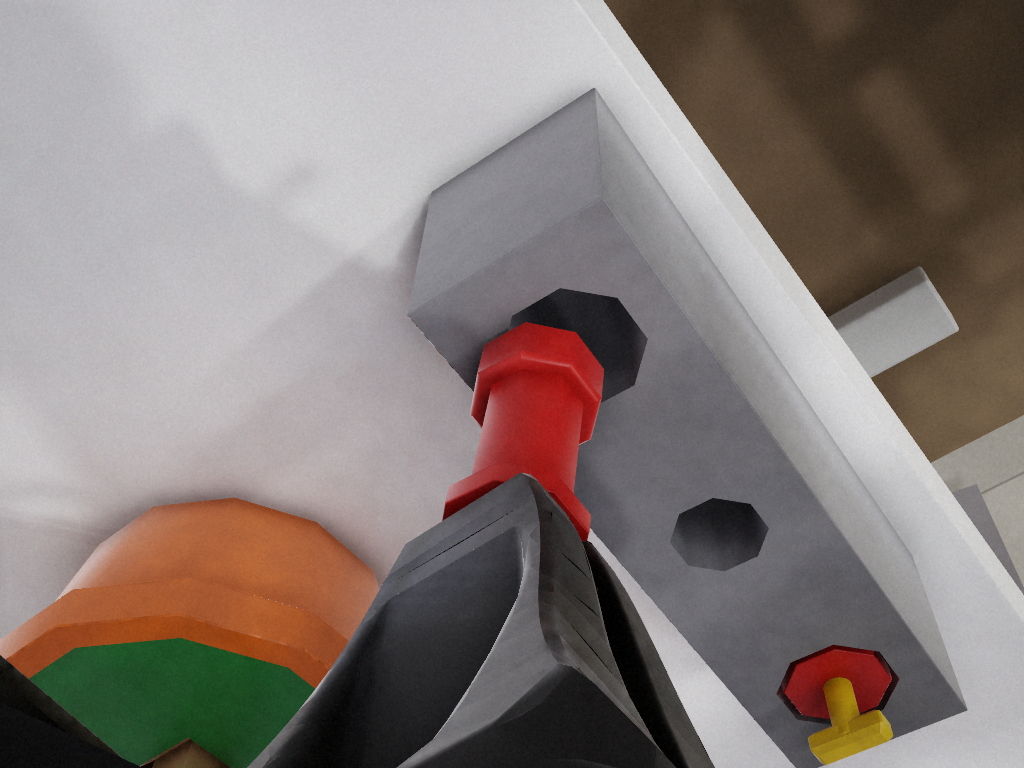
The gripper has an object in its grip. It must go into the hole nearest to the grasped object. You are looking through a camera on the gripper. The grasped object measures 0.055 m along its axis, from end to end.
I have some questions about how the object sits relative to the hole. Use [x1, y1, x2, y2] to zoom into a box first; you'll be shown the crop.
[340, 210, 680, 550]
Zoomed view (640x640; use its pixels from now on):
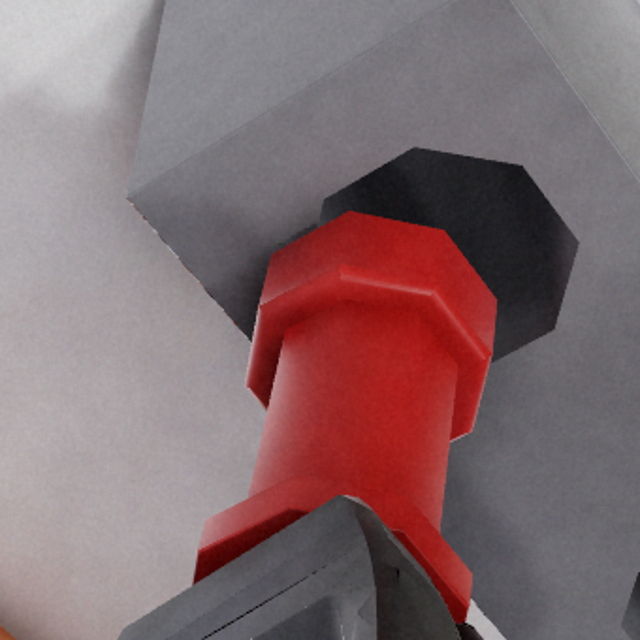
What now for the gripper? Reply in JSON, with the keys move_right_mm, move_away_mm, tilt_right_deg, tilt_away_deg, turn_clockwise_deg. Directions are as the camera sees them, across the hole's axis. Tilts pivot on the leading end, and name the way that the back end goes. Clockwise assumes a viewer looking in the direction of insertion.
{"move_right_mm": 5.4, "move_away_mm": -3.5, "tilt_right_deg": 5, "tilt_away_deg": 1, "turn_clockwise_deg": 0}
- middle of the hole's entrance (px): (441, 265)
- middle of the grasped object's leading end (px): (377, 309)
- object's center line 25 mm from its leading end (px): (346, 491)
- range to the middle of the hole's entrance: 18.9 cm
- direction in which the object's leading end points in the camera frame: [0.11, -0.55, 0.83]
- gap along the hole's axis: 1 mm
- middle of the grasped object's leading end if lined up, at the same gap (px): (441, 274)
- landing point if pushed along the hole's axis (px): (377, 300)
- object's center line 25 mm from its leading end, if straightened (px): (373, 496)
